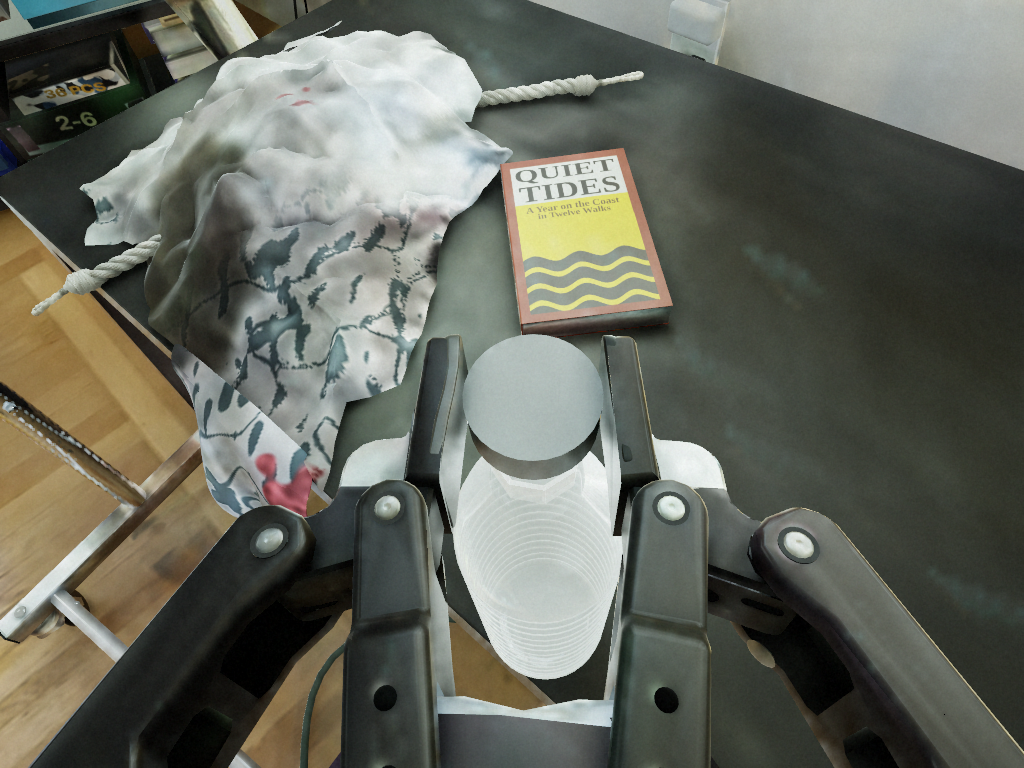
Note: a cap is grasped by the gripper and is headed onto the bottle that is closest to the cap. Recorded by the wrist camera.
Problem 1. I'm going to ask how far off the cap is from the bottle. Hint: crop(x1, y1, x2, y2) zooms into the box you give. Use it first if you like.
crop(440, 290, 710, 560)
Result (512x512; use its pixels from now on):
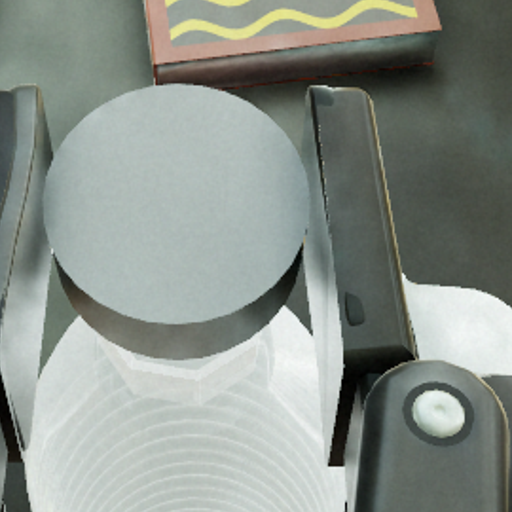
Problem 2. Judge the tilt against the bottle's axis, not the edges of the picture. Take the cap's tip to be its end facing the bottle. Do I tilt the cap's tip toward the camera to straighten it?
Yes.
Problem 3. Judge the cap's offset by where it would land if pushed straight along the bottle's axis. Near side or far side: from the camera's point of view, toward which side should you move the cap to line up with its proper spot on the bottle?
Far side
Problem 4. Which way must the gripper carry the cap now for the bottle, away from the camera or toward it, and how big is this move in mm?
Away from the camera, 6 mm.
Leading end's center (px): (177, 241)
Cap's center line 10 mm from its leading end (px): (175, 205)
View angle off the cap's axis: 24 degrees
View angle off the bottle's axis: 28 degrees
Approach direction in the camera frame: [0.06, 0.56, 0.83]
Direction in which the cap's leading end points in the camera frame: [0.05, 0.46, 0.89]
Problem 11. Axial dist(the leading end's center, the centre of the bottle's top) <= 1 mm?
No
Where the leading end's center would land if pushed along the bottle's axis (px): (182, 336)
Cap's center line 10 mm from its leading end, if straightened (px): (175, 196)
